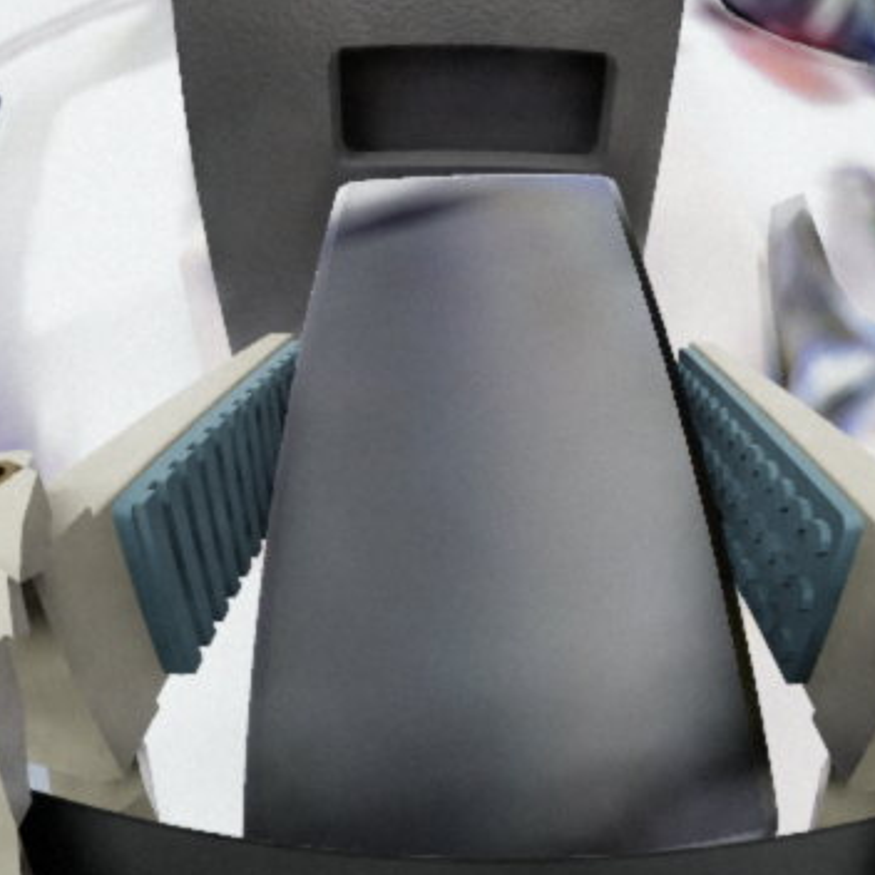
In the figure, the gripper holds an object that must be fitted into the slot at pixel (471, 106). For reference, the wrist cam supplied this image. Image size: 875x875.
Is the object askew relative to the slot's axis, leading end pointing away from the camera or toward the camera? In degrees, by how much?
toward, 12 deg

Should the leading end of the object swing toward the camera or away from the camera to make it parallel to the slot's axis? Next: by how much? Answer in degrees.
away, 12 deg

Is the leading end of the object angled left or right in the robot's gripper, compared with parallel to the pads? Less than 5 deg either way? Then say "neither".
neither

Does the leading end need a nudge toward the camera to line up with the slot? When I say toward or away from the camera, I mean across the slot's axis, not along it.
yes

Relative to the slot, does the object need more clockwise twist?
Yes.

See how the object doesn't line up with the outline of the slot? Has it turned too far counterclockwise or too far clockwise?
counterclockwise

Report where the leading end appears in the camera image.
(477, 220)

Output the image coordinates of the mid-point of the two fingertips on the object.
(491, 389)

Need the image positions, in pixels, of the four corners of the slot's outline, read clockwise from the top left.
(327, 48), (620, 54), (605, 172), (333, 168)

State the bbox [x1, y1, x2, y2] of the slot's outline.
[327, 48, 620, 172]

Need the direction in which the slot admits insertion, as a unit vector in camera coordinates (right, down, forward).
[-0.06, -0.70, 0.71]

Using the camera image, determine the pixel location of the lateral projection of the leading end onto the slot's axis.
(472, 111)

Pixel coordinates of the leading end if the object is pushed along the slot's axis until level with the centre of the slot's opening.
(477, 213)
